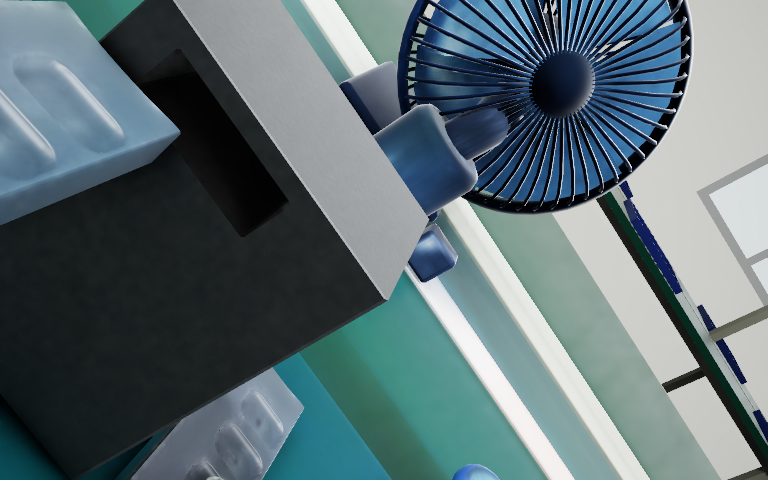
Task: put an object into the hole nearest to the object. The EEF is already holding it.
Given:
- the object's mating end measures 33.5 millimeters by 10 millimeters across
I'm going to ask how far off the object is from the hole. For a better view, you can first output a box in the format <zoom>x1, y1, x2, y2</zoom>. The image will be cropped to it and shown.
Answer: <zoom>0, 0, 470, 470</zoom>
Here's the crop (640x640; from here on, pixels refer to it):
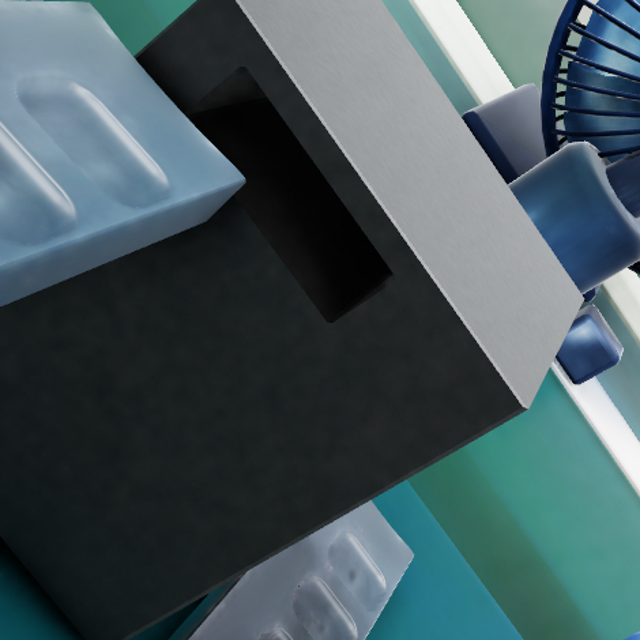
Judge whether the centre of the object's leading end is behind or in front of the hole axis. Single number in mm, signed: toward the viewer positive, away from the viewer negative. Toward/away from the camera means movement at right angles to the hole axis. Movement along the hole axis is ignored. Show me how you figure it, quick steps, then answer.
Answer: Leading end at (148, 114), hole at (287, 199)
Gap along the axis ≈ 0.6 mm
Pushed straight in, it lands at (151, 113)
Its miss has a component of 97.0 px away from the viewer
Scale that way ≈ 6.04 px/mm
Offset = 97.0 / 6.04 = 16.1 mm
Answer: -16.1
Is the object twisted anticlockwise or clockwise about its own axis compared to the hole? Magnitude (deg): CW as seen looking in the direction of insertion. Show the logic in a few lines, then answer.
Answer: Across its leading end, its midline runs from (68, 23) to (227, 201)
Matched to the hole, that would run from (76, 15) to (219, 208)
So it's rolled about 6° anticlockwise
Answer: anticlockwise, 6 deg
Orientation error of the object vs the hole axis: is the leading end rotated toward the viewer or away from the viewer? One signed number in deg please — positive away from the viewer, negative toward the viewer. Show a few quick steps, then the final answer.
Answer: Leading end at (148, 114)
30 mm back along its center line: (13, 138)
If it were straight, that would be at (5, 143)
The difference has a component of 8.7 px toward the viewer
At about 7.06 px/mm, that's 8.7 / 7.06 = 1.2 mm
Its back end leans asin(1.2 / 30) = 2° that way, so its leading end points away from the viewer
Answer: 2
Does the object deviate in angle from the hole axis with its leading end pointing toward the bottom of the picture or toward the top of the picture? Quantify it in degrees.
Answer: down, 1 deg
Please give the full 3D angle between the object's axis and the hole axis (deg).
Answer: 2 deg
